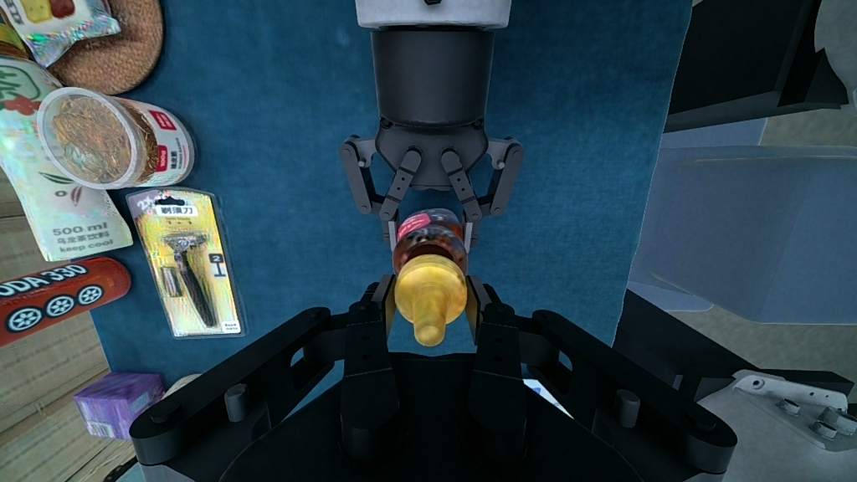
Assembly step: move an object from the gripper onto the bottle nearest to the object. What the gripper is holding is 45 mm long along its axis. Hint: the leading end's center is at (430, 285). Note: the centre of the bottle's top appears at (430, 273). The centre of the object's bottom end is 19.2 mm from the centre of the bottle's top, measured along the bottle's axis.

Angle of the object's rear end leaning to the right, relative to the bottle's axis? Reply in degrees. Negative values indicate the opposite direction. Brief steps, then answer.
Leading end at (430, 285)
30 mm back along its center line: (430, 313)
If it were straight, that would be at (430, 310)
The difference has a component of 0.5 px to the left
At about 1.99 px/mm, that's 0.5 / 1.99 = 0.3 mm
Its rear end leans asin(0.3 / 30) = 1° that way, so its leading end points to the right
Answer: -1
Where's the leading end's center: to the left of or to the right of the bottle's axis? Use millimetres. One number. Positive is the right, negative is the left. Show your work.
Leading end at (430, 285), bottle at (430, 273)
Gap along the axis ≈ 19.2 mm
Pushed straight on, it lands at (430, 273)
Its miss has a component of 0.8 px to the right
Scale that way ≈ 1.47 px/mm
Offset = 0.8 / 1.47 = 0.5 mm
Answer: 0.5
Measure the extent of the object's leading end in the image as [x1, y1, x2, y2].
[397, 253, 465, 314]
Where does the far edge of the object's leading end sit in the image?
(430, 315)
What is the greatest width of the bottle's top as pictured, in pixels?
54 px
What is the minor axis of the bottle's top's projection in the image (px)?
49 px
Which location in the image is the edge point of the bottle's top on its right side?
(457, 273)
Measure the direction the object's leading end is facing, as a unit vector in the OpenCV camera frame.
[0.02, -0.31, 0.95]
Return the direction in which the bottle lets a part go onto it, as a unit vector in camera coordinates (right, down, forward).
[0.01, -0.26, 0.97]
